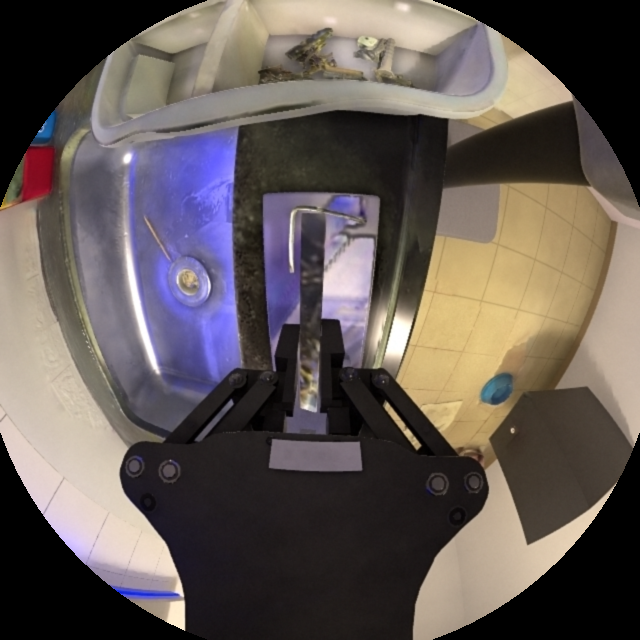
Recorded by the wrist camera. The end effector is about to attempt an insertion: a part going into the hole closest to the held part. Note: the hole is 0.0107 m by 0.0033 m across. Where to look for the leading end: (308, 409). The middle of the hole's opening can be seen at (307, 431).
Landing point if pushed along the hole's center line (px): (309, 439)

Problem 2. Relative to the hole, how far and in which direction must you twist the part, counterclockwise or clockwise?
Twist it 14.1° counterclockwise.

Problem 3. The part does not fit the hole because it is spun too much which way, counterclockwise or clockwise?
clockwise
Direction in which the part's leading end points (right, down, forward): [-0.04, 0.89, 0.46]
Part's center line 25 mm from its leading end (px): (309, 373)

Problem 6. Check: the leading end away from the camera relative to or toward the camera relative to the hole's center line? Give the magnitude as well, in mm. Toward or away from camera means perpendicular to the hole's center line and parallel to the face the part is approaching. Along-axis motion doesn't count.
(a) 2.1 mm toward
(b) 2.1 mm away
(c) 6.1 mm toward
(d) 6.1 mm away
c
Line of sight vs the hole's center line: 35.6 deg
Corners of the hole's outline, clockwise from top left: (299, 428), (316, 429), (315, 434), (298, 432)

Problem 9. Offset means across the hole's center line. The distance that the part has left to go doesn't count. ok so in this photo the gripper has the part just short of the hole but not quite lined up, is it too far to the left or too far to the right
too far to the right
